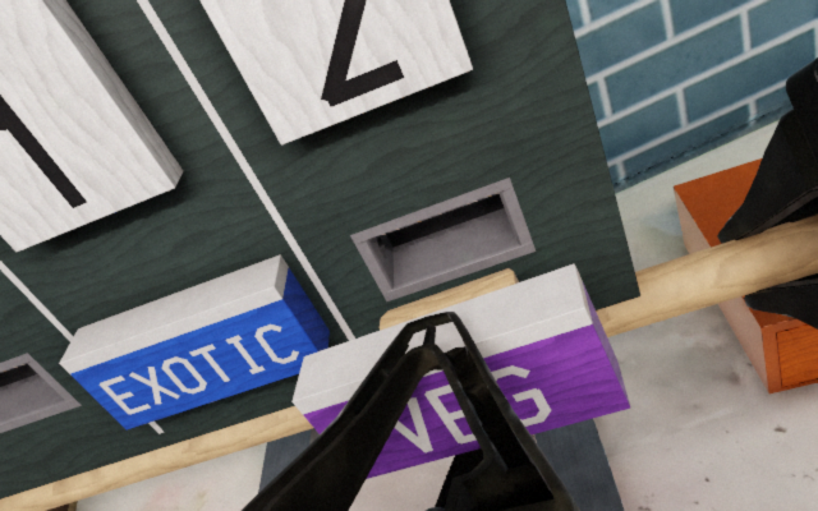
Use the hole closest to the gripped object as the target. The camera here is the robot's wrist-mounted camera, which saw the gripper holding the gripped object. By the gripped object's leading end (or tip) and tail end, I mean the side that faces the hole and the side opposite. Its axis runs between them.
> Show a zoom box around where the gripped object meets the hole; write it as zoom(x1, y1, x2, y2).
zoom(240, 120, 610, 490)
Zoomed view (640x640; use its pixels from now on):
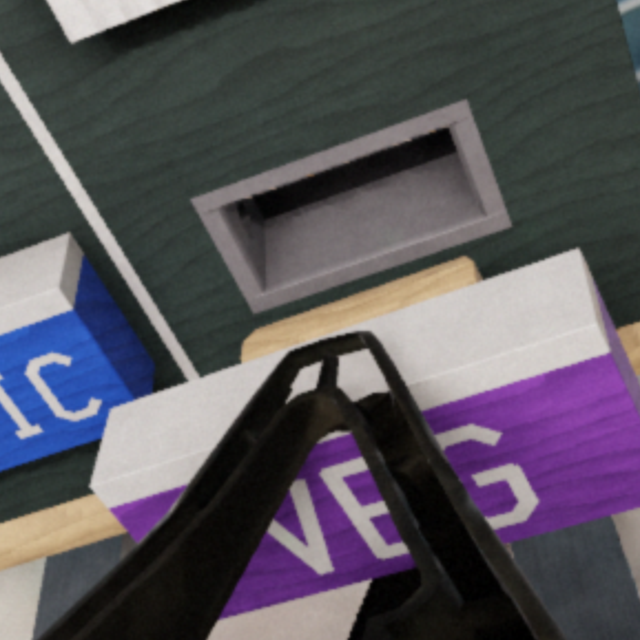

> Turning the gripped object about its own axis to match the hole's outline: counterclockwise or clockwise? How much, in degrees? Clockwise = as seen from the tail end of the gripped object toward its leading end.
Clockwise, 5°

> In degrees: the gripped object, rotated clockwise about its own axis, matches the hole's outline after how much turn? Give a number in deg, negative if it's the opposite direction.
5

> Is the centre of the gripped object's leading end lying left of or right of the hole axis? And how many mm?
Right, 1.2 mm

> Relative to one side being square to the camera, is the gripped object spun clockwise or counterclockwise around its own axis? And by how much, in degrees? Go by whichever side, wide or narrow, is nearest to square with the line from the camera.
Counterclockwise, 24°

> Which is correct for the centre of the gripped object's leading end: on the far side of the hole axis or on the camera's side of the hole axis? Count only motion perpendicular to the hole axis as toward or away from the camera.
Far side

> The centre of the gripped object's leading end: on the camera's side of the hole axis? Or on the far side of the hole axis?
Far side

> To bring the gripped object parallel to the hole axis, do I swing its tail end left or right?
Right

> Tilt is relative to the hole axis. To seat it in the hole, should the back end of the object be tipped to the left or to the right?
right

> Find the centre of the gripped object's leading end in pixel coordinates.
(377, 326)

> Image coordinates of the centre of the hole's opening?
(352, 213)

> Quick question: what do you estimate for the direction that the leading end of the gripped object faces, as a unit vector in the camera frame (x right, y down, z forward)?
[0.06, -0.58, 0.81]

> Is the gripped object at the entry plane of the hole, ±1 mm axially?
No

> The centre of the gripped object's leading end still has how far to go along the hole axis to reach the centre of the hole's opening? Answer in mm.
21.7 mm

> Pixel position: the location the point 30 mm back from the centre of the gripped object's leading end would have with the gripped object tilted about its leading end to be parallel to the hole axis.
(398, 460)

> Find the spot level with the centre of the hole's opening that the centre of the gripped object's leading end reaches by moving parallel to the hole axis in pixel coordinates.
(365, 248)
